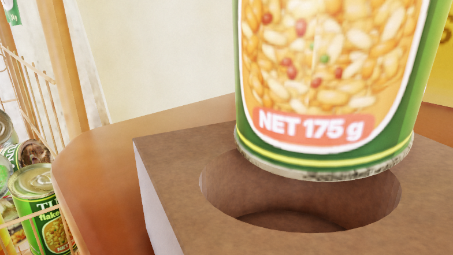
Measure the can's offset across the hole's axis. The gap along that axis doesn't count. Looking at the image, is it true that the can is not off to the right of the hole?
No
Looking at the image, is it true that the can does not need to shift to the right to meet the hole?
Yes
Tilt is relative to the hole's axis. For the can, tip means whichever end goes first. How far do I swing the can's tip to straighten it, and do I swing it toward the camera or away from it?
9°, toward the camera
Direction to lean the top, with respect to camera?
Away from the camera.
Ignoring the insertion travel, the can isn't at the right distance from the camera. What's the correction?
Bring it closer to the camera.
